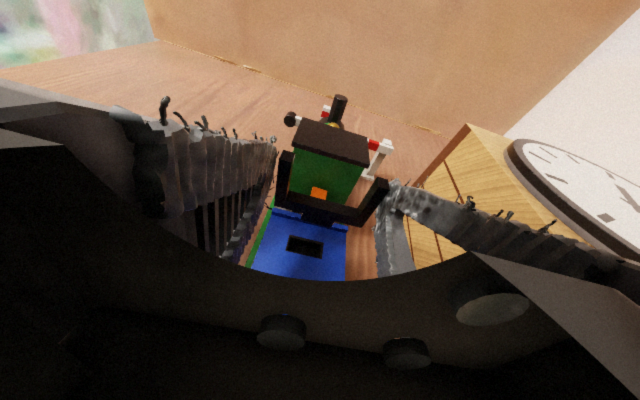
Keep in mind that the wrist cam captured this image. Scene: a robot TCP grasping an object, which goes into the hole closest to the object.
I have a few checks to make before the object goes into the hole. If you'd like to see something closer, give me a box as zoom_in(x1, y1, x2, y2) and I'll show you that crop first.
zoom_in(240, 110, 400, 270)
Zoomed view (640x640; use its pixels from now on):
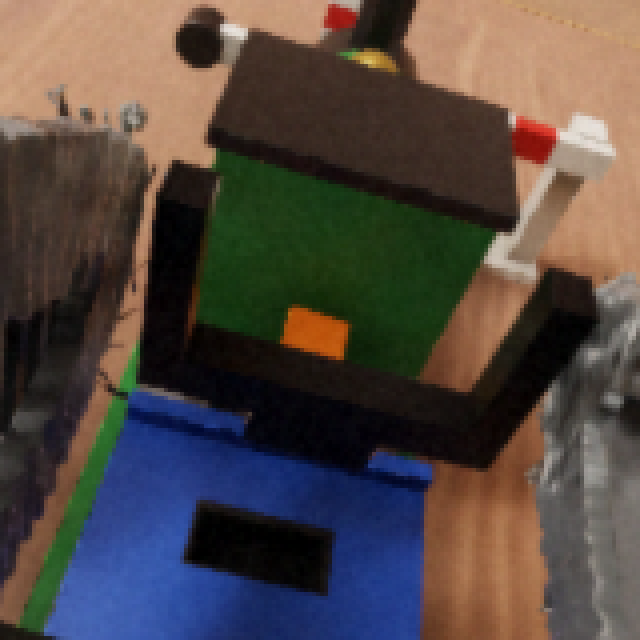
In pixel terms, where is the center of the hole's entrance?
(261, 546)
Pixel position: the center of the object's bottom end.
(304, 442)
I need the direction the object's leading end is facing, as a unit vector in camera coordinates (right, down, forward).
[-0.24, 0.64, 0.72]
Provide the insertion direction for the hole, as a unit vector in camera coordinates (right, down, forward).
[-0.25, 0.64, 0.73]
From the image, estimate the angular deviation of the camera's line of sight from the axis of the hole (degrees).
29
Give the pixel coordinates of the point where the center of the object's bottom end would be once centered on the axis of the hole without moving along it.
(280, 501)
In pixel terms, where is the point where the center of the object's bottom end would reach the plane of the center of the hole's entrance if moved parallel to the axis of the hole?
(284, 489)
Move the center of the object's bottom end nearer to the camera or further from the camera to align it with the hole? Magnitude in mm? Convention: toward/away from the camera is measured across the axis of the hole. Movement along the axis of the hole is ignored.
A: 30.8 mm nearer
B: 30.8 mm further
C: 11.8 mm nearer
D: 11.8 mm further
C
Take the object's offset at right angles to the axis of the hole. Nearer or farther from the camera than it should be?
farther
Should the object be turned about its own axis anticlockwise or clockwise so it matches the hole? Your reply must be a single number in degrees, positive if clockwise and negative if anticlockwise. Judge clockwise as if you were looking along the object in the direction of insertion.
0
